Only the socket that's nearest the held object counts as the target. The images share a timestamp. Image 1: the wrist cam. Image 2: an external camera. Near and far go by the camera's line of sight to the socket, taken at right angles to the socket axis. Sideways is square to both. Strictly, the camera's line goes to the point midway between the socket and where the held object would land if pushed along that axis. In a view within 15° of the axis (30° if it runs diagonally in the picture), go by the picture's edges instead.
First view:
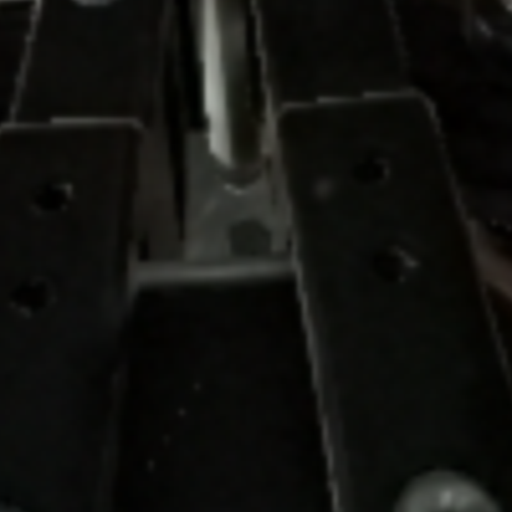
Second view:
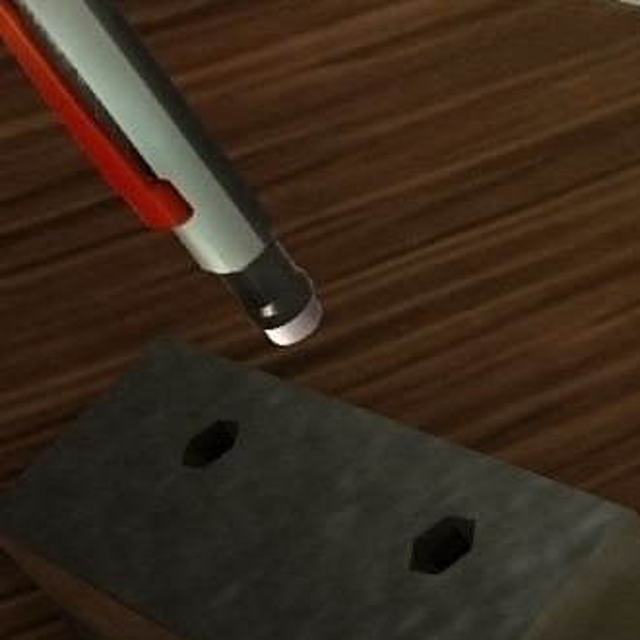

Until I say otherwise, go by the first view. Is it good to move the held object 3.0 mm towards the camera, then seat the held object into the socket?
Not yet. That move goes the wrong way. Move the held object 3.0 mm away from the camera. Then push it straight in.
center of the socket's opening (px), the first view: (247,243)
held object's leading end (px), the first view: (241,174)
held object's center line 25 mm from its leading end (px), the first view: (235,104)
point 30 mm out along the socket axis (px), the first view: (240,172)
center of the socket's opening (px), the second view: (442,544)
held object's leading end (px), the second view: (299,326)
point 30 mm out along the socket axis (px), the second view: (307,370)
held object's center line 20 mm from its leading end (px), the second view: (197,189)
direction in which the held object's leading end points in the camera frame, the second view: [0.44, 0.70, 0.56]
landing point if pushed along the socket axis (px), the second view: (463,541)
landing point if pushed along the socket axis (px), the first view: (250,260)

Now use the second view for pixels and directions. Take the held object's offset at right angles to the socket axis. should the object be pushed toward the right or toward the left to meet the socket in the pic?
toward the left

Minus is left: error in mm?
2.2 mm
